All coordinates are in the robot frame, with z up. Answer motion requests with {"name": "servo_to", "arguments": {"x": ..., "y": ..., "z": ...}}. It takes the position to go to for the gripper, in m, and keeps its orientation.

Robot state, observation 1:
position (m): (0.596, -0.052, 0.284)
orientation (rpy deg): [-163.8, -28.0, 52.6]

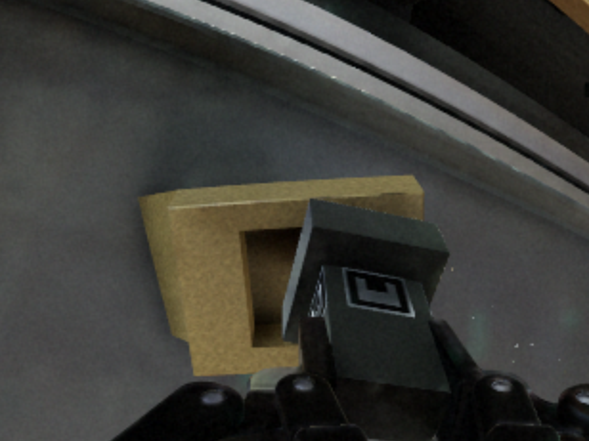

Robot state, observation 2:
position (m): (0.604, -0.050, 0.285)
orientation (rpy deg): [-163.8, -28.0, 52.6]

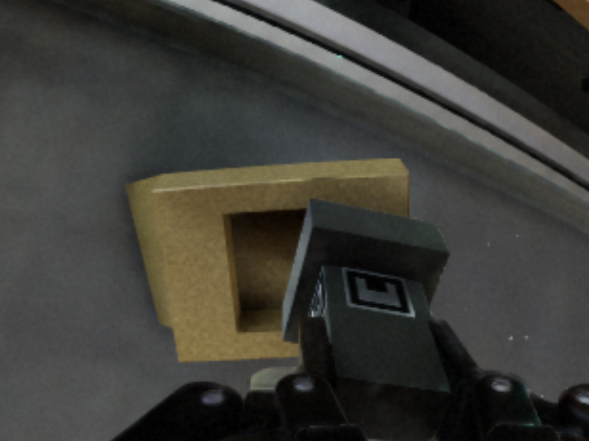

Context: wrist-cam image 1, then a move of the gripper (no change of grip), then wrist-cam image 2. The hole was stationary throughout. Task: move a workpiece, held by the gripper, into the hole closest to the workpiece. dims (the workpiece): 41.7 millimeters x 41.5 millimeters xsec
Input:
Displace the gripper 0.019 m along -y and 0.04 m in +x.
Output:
{"name": "servo_to", "arguments": {"x": 0.644, "y": -0.069, "z": 0.285}}
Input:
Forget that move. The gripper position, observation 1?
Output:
(0.596, -0.052, 0.284)
